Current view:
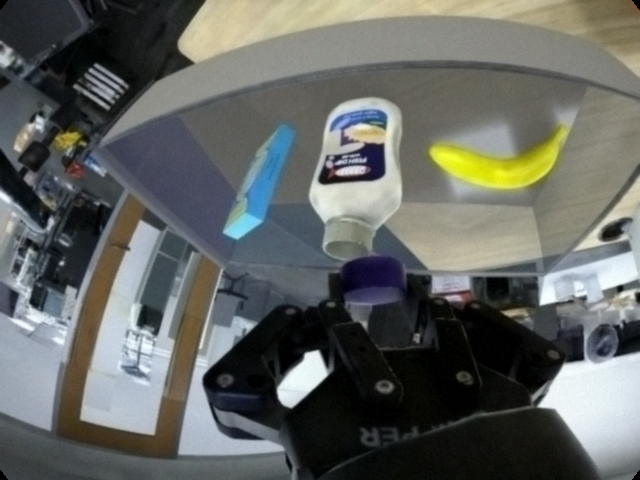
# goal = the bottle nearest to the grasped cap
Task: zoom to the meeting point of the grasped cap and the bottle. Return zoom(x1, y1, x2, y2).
zoom(270, 100, 500, 330)
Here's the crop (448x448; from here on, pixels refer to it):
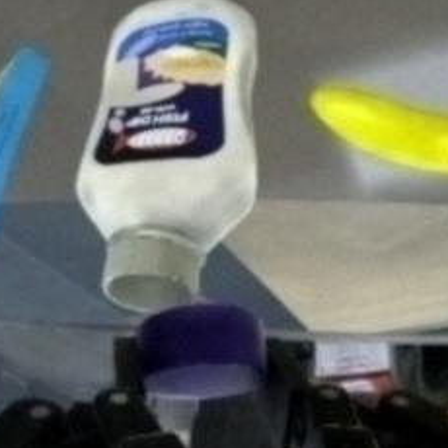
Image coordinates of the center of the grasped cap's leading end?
[198, 330]
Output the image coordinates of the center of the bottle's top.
[149, 294]
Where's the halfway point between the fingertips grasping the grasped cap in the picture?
[194, 363]
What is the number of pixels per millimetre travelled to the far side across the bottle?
1.1
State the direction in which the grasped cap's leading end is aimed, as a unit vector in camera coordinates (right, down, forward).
[0.01, -0.89, 0.46]
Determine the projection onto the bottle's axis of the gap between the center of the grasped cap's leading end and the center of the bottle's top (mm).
22
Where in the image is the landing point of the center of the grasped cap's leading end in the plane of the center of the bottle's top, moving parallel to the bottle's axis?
[204, 268]
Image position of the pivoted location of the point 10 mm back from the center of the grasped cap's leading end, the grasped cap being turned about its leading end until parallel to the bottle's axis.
[195, 360]
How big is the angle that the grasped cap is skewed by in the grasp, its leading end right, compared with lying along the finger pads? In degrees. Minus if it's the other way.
0
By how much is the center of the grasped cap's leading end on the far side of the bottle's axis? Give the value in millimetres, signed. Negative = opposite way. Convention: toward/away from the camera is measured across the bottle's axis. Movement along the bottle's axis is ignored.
-26
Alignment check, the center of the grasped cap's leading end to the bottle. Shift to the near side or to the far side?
far side
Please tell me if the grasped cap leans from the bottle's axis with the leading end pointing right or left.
left
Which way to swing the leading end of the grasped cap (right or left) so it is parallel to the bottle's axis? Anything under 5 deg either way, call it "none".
right
